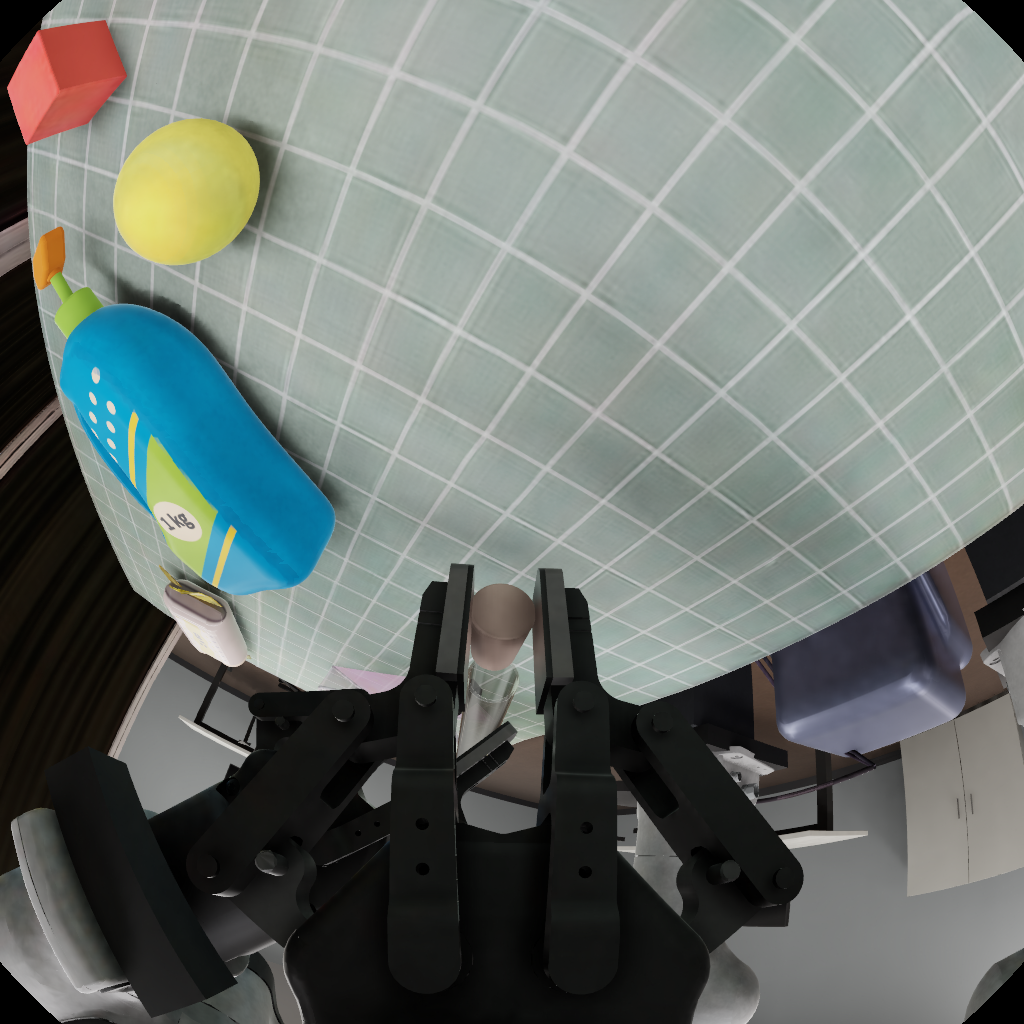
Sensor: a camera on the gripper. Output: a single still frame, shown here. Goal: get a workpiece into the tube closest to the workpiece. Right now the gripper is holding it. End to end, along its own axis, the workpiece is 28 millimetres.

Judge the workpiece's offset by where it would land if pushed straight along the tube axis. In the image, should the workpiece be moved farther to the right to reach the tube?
Yes
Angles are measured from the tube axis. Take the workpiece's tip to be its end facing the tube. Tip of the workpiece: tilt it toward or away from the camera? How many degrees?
Away, 2°
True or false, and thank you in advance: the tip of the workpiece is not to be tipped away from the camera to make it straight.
False
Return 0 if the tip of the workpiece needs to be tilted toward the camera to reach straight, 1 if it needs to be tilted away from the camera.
1
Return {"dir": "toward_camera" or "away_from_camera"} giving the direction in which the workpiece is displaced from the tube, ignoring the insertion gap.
{"dir": "away_from_camera"}
